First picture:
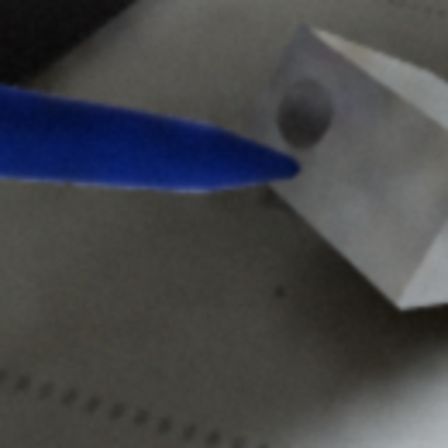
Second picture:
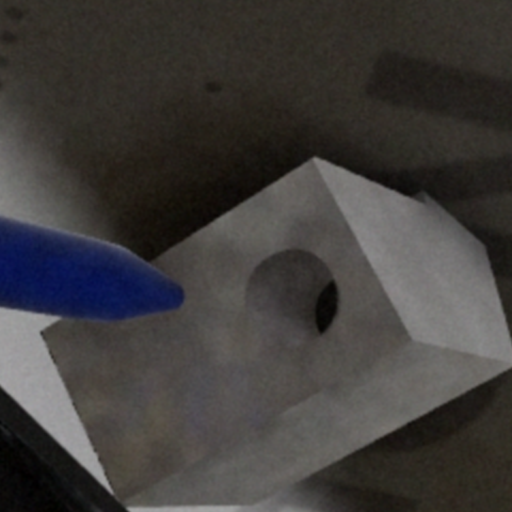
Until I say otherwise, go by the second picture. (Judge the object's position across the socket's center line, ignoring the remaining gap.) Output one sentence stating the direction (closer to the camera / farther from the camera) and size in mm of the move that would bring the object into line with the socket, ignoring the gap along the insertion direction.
Move it 7.5 mm closer to the camera.
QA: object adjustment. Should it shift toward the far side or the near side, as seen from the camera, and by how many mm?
Near side, 7.5 mm
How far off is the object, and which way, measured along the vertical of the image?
2.1 mm toward the bottom
